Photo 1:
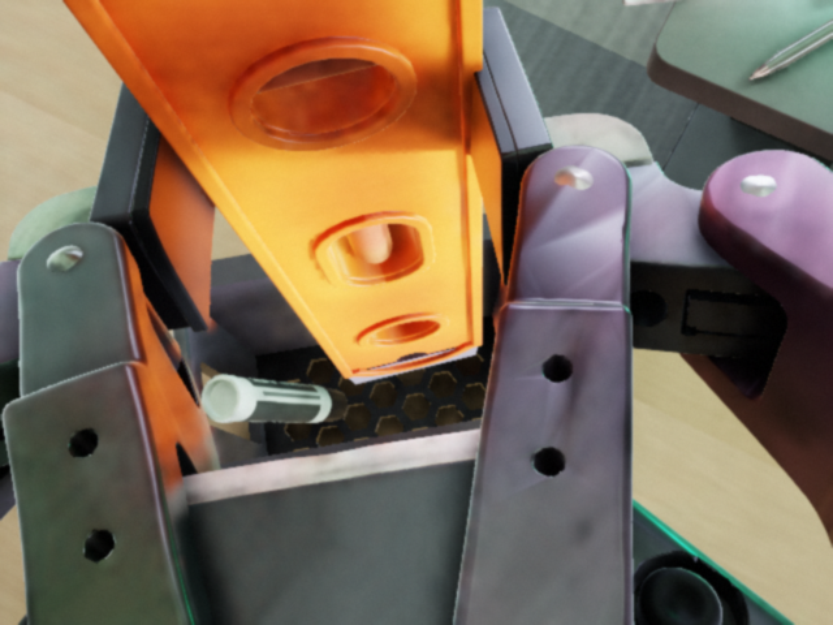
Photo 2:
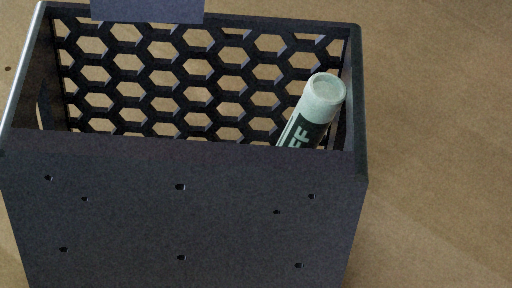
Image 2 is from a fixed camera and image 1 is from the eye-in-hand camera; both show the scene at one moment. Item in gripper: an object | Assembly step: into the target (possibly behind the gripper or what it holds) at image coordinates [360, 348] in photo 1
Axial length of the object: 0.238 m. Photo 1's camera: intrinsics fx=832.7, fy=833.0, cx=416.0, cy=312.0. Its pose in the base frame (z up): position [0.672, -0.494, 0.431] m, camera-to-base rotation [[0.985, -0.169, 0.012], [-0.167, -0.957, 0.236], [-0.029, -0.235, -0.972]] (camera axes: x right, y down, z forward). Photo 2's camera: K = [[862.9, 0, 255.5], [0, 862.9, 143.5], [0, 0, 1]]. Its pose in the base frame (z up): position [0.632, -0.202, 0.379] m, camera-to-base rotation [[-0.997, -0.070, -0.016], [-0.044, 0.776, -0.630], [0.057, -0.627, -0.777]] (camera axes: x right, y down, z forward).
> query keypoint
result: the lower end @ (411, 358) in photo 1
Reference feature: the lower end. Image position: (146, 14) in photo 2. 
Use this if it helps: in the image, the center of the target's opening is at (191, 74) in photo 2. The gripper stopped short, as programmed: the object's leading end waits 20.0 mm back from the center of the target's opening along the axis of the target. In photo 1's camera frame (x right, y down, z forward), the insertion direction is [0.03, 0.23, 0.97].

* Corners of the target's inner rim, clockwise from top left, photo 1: (180, 291), (512, 235), (548, 407), (198, 468)
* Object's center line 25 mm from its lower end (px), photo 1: (407, 341)
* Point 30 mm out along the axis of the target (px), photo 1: (351, 330)
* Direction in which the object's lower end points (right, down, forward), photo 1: [0.04, 0.26, 0.97]
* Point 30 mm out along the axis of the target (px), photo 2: (191, 17)
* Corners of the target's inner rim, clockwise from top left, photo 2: (45, 5), (350, 28), (354, 151), (10, 127)
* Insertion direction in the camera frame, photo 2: [-0.06, 0.63, 0.78]
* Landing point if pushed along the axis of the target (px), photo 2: (148, 52)
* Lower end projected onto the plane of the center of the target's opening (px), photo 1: (413, 368)
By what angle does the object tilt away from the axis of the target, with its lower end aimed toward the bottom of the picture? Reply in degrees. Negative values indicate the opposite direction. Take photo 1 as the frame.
+1
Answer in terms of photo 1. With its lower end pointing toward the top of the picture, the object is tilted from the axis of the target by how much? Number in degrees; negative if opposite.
-1
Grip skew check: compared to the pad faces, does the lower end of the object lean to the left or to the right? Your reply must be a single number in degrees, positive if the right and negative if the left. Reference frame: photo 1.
0
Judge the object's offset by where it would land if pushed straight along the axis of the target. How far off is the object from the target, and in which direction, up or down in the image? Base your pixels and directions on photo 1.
7 mm down
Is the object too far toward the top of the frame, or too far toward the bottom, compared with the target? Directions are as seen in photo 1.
Too far toward the bottom
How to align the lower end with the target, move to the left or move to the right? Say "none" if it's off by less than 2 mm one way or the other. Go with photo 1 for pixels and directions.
Left
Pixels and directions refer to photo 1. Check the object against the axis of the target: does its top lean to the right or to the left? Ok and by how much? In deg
Left, 1°
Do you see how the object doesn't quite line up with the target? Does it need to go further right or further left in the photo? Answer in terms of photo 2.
It needs to go further right.
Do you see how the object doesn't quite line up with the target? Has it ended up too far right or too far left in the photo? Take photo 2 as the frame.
It's ended up too far left.
